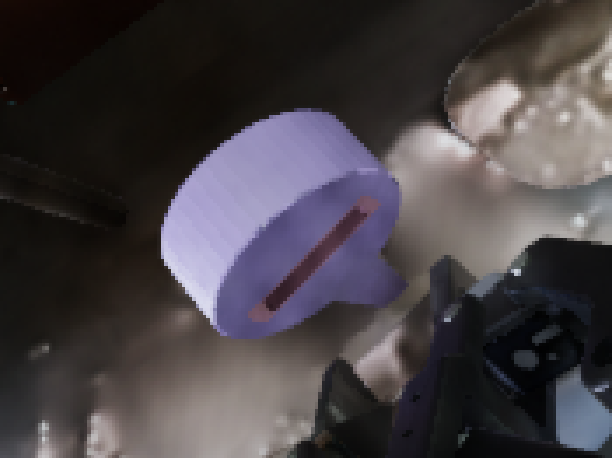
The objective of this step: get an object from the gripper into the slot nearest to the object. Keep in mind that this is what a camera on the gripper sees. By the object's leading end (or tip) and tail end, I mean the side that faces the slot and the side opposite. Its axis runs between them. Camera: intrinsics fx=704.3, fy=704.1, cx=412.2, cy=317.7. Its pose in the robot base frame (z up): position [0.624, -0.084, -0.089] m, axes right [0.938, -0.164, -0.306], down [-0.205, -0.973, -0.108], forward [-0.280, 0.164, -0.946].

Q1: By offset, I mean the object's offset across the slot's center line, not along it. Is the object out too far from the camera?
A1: Yes

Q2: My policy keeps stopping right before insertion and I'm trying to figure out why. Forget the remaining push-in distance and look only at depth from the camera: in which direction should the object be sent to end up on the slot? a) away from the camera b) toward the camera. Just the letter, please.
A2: b

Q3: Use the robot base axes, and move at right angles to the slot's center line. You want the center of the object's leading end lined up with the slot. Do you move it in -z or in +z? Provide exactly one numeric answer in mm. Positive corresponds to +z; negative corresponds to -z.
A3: +16
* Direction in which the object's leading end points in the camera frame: [-0.61, -0.74, 0.27]

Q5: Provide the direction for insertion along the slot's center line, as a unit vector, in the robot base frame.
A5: [-0.53, 0.85, 0.00]
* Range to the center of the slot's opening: 19.3 cm

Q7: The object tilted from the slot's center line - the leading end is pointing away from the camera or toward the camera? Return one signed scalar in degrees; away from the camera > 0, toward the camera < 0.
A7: -1
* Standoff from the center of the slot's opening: 25 mm

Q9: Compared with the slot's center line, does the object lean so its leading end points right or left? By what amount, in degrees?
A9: Right, 2 degrees

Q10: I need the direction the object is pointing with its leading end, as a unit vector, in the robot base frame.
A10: [-0.50, 0.87, 0.01]
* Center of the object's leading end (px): [400, 324]
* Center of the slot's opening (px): [313, 260]
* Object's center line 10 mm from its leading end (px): [422, 351]

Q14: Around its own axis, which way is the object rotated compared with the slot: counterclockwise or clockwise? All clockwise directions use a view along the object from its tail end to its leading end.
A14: Counterclockwise

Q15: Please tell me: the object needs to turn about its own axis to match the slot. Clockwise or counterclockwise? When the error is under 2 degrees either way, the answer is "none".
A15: Clockwise
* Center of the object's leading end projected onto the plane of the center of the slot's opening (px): [345, 262]
